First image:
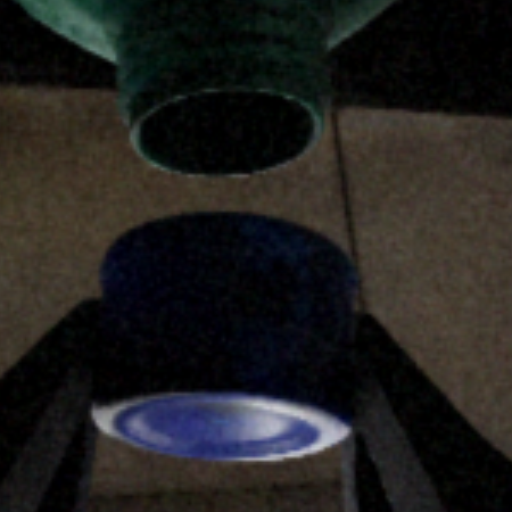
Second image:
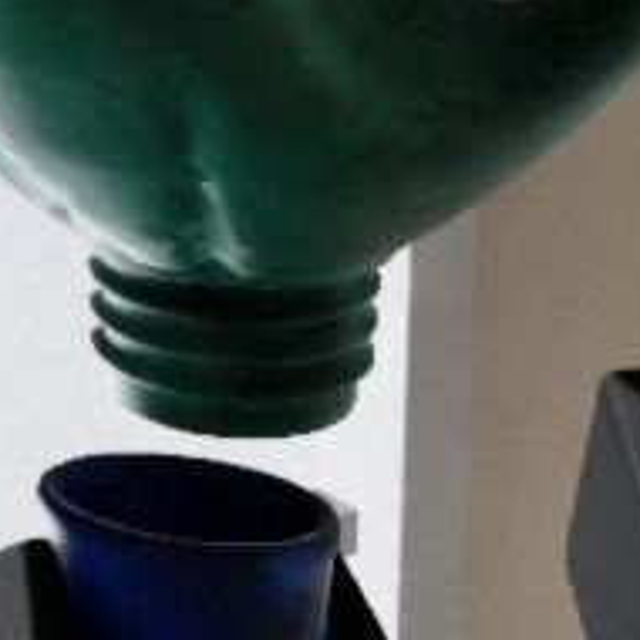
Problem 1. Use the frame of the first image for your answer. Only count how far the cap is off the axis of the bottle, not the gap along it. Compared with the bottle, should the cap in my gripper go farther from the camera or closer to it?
It should go closer to the camera.
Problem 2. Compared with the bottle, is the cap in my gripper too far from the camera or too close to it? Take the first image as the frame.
It's too far from the camera.
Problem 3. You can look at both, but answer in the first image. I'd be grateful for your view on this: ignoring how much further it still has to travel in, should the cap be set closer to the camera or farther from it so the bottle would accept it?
closer
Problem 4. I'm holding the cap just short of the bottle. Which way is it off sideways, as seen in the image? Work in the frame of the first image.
Left.
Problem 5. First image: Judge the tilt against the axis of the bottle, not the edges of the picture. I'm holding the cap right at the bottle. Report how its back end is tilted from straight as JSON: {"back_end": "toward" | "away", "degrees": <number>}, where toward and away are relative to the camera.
{"back_end": "toward", "degrees": 5.5}
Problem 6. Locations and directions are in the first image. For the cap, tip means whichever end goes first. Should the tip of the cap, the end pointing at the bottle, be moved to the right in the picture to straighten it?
No
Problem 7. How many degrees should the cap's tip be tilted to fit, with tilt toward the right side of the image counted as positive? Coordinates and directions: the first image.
-6.1°
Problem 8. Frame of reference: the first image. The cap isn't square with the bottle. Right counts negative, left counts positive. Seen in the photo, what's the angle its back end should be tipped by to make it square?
-6.1°
